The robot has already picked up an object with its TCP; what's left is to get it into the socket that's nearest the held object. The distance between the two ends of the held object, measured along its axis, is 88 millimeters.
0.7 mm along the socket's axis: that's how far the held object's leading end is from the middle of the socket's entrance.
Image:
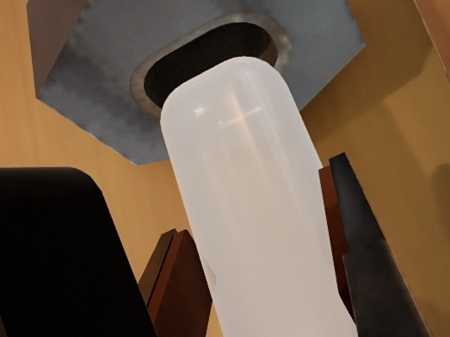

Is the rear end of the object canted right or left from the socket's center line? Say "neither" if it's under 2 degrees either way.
neither
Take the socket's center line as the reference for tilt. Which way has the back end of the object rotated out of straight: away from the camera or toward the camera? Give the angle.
Away from the camera, 8°
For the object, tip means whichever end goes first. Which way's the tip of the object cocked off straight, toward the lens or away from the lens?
Toward
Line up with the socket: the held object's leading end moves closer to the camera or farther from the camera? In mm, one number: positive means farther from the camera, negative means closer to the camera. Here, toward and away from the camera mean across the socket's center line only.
-2.0
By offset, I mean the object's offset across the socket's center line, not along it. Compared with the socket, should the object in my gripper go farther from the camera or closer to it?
It should go closer to the camera.
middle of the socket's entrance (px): [211, 72]
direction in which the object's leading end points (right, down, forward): [-0.31, -0.85, 0.43]
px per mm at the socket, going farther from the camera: 2.4
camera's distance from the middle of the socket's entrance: 14.8 cm
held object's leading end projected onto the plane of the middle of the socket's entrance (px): [212, 76]
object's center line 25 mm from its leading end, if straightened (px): [239, 155]
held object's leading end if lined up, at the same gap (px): [212, 74]
